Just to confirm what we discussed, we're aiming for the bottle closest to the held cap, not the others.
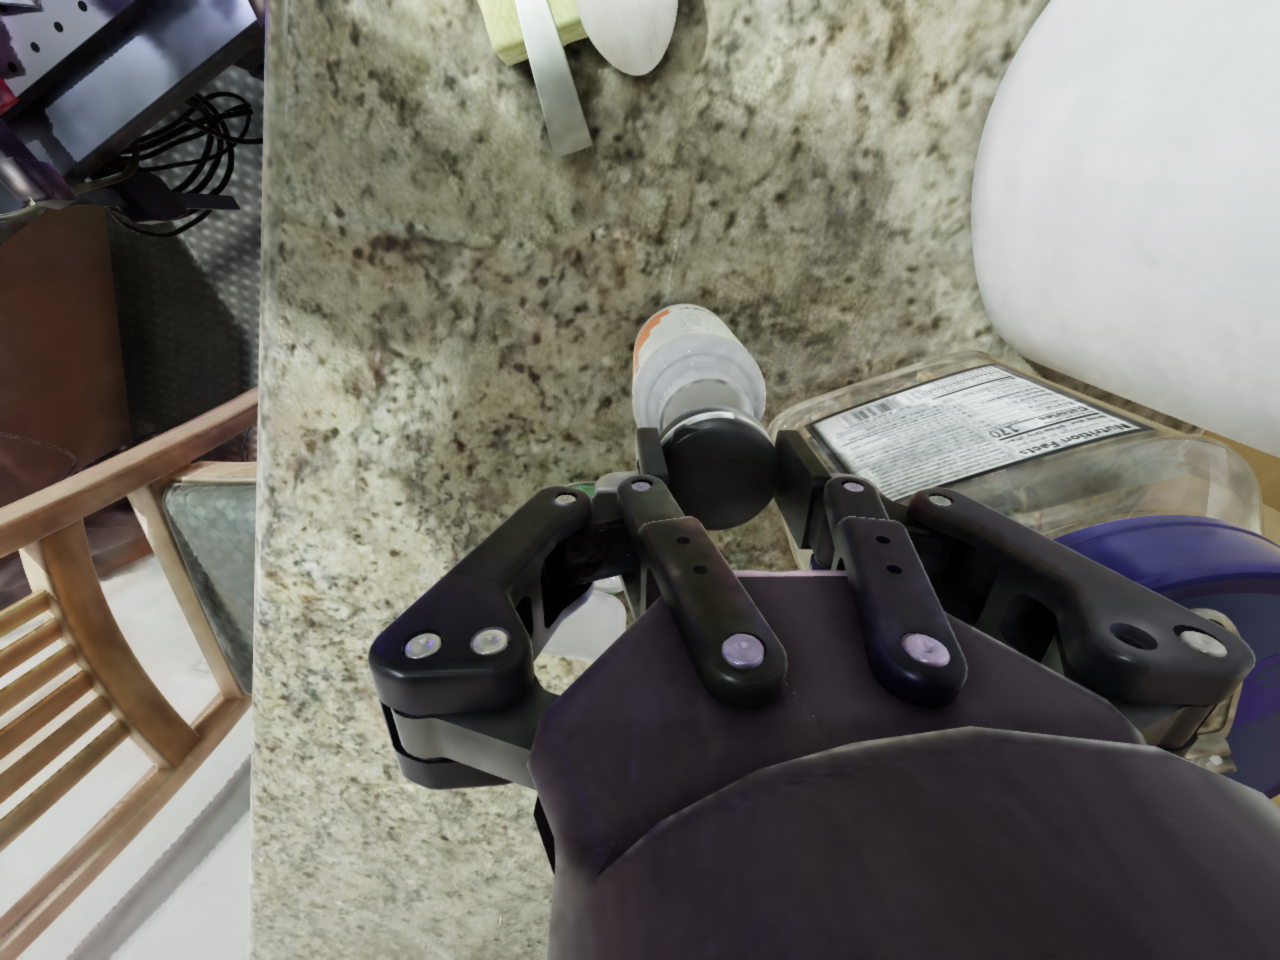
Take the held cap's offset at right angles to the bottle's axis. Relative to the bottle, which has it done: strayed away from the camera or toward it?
away

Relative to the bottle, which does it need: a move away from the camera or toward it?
toward

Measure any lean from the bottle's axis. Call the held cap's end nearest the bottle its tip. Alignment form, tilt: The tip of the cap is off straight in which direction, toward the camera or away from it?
The tip is off straight by 4.8° toward the camera.

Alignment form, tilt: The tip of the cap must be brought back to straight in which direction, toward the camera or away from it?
The tip must be brought back 4.8° away from the camera.

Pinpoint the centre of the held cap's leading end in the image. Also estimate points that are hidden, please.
(711, 459)

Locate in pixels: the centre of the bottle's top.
(706, 424)

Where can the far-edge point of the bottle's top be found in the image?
(719, 465)

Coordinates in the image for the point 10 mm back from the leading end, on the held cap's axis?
(715, 474)

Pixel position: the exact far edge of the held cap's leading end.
(726, 505)

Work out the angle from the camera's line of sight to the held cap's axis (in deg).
30.4

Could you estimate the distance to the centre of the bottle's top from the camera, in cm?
17.6 cm

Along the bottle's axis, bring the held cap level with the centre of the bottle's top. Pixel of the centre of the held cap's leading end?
(709, 453)

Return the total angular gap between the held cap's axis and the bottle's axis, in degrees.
5.0
